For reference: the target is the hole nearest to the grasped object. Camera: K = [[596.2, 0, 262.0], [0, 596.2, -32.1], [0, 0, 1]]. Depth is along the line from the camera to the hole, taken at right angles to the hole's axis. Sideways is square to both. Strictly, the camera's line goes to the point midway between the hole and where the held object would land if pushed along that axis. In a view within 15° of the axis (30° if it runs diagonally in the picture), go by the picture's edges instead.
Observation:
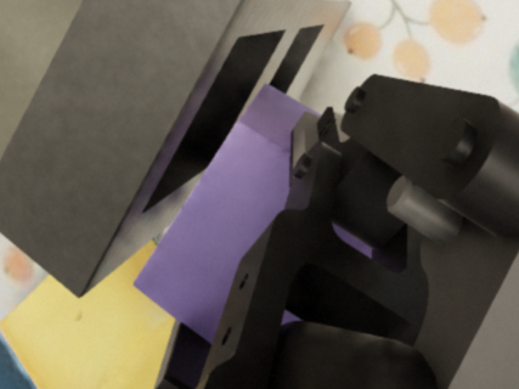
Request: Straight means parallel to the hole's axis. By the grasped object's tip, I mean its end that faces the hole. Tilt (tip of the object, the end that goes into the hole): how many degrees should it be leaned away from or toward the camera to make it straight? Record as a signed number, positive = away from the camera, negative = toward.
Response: 9°
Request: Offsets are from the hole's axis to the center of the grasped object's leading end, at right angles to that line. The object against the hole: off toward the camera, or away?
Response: toward the camera
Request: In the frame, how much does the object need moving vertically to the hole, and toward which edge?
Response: 16 mm, toward the top edge
